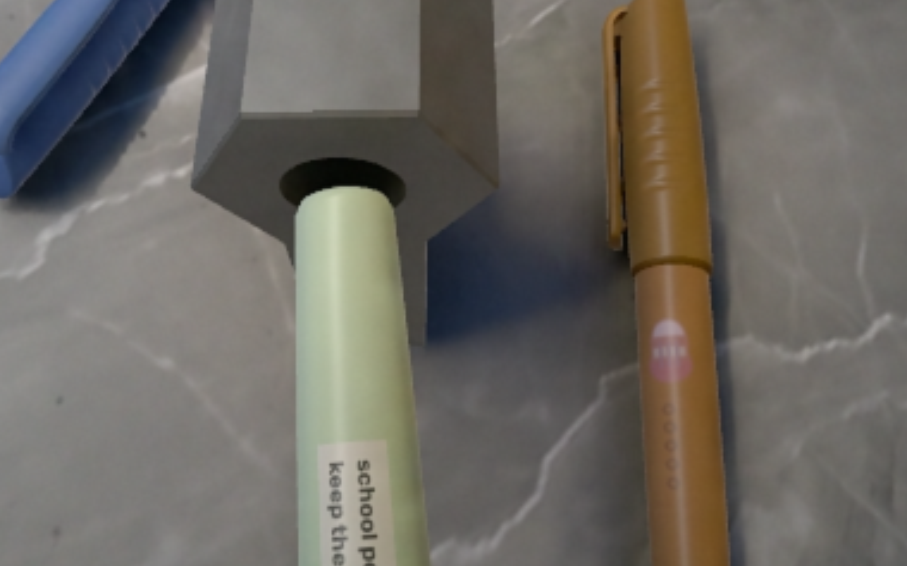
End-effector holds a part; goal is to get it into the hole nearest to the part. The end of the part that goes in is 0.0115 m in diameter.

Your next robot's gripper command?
Swing the part's rear end 6° left and 5° closer to the camera, pivoting on its leading end. Shift the part 9.9 mm farther from the camera. Then slide it straight in.
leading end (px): (343, 198)
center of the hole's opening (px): (342, 189)
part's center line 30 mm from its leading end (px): (362, 515)
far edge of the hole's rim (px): (341, 218)
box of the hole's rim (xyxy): [279, 157, 406, 218]
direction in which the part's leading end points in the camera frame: [-0.06, -0.93, 0.36]
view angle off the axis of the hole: 62°
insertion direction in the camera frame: [0.03, -0.89, 0.45]
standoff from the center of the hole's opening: 6.2 mm
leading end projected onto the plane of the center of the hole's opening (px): (346, 144)
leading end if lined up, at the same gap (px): (340, 240)
